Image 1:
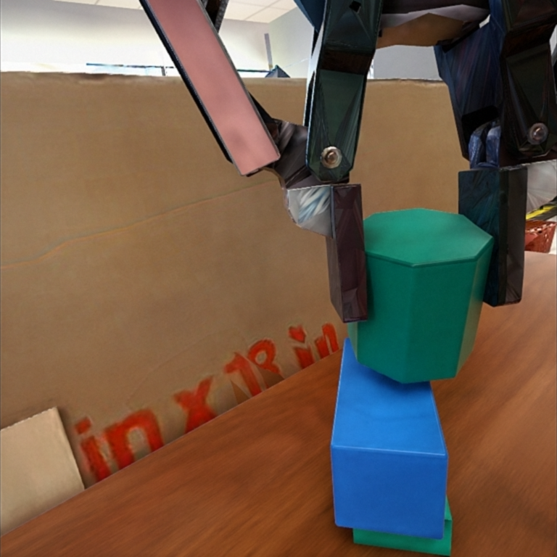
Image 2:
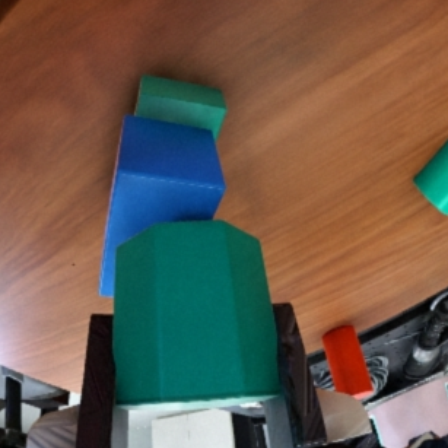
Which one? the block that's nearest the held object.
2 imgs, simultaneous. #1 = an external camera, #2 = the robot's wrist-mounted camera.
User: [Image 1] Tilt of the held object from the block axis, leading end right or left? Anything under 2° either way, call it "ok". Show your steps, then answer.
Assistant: Leading end at [407, 341]
30 mm back along its center line: [414, 263]
If it were straight, that would be at [407, 256]
The difference has a component of 6.1 px right
At about 3.47 px/mm, that's 6.1 / 3.47 = 1.8 mm
Its back end leans asin(1.8 / 30) = 3° that way, so its leading end points left
Answer: Left

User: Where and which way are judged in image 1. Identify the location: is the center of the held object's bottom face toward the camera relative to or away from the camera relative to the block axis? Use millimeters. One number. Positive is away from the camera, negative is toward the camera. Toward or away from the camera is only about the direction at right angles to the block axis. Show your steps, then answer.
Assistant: Image 1: leading end at [407, 341], block at [383, 381]
Image 2: leading end at [187, 256], block at [151, 252]
Let g be the gap along the axis, d the offset away from image 1's camera, and s the offset to the right in image 1
s ≈ 7.4 mm
In image 1 it looks 13.4 mm out along the axis: 0.82 g + 0.57 d - 0.02 s = 13.4
In image 2 it looks 1.1 mm out along the axis: 0.78 g - 0.6 d + 0.15 s = 1.1
Solving: g = 8.7 mm, d = 11.3 mm
Answer: +11.3

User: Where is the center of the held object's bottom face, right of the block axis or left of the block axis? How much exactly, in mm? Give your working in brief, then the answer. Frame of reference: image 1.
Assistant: Leading end at [407, 341], block at [383, 381]
Gap along the axis ≈ 8.7 mm
Pushed straight on, it lands at [406, 363]
Its miss has a component of 23.3 px right
Scale that way ≈ 3.13 px/mm
Offset = 23.3 / 3.13 = 7.4 mm
Answer: Right, 7.4 mm

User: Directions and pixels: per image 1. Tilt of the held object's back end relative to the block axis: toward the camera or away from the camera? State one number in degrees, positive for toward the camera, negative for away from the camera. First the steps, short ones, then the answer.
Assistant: If it were straight, the held object would be seen about 61° from end-on
It's seen about 51° from end-on
Its back end leans 61 - 51 = 10° toward the camera, so its leading end points away from the camera
Answer: +10

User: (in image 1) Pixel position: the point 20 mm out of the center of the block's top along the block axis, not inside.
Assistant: [382, 325]

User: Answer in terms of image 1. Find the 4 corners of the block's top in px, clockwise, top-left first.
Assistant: [343, 336], [420, 337], [450, 456], [329, 446]

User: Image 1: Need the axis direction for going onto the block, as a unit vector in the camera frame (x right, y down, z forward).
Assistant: [0.10, 0.94, 0.32]

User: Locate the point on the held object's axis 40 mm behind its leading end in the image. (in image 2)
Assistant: [198, 405]

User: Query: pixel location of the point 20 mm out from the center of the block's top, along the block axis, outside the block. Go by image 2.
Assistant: [151, 309]

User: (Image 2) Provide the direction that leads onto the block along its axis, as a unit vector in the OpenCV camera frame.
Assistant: [-0.06, -0.65, 0.76]

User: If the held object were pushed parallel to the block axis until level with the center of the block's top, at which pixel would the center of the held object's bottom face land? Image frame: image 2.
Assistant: [185, 232]

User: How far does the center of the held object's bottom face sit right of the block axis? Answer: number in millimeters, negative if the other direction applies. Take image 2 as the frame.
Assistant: +10.4

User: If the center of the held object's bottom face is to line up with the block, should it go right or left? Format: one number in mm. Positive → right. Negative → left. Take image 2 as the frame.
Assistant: -10.4
